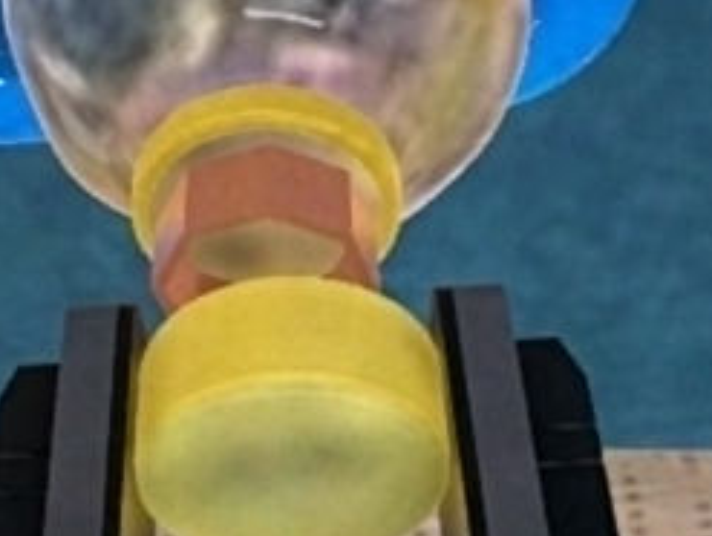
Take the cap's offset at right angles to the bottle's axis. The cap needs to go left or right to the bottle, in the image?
Left
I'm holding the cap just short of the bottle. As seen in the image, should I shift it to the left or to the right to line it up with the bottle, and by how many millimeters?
To the left, 2.5 mm
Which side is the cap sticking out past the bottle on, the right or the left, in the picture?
right
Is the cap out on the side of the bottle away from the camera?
No
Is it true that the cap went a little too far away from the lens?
No
